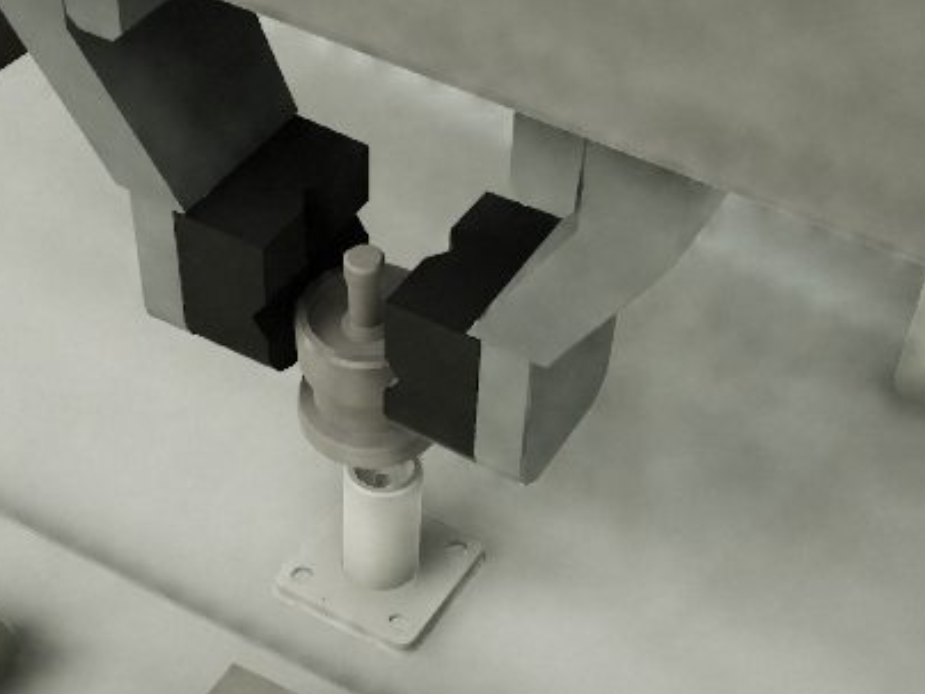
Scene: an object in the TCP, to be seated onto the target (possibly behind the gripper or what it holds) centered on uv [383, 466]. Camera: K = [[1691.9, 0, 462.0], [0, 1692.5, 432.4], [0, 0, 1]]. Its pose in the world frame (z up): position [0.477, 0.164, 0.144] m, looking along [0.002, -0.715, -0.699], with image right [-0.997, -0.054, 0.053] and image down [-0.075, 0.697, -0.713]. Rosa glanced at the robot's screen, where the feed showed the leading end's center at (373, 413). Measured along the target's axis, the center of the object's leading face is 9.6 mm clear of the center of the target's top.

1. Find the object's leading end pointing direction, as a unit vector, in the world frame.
[-0.04, -0.12, -0.99]

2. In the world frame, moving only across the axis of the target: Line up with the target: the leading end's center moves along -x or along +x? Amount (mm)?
1.0 mm -x

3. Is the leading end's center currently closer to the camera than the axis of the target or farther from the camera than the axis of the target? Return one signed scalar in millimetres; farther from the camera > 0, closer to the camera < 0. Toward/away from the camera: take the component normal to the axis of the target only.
-2.0

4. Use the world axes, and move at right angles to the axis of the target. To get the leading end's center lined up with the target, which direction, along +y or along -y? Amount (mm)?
2.1 mm -y

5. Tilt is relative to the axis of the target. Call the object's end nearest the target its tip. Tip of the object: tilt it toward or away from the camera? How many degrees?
Toward, 7°

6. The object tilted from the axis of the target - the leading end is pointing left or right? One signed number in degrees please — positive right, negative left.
+3

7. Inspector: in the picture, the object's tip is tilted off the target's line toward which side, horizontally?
Right

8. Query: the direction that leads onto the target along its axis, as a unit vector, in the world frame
[0.00, 0.00, -1.00]
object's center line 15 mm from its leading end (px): (367, 309)
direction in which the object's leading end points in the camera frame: [0.00, 0.63, 0.78]
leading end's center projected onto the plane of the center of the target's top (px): (371, 479)
